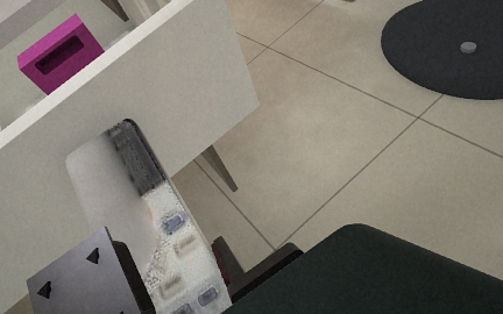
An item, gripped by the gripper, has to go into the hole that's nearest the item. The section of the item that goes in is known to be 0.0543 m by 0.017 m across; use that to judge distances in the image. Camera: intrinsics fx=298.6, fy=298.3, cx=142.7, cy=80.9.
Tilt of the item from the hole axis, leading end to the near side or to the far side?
Near side
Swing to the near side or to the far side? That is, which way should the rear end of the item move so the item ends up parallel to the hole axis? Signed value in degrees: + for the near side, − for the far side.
17.6
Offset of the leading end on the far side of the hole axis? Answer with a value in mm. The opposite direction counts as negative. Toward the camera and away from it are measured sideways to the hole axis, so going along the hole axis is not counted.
-9.6
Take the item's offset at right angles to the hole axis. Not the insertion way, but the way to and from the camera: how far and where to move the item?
9.6 mm farther from the camera
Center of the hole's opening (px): (59, 55)
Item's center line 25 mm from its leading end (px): (115, 170)
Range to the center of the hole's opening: 34.3 cm
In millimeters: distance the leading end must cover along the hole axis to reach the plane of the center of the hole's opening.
Unclear at this size: about 148 to 183 mm. A closer look would help.
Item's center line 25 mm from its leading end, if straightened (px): (112, 164)
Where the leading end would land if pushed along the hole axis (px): (58, 47)
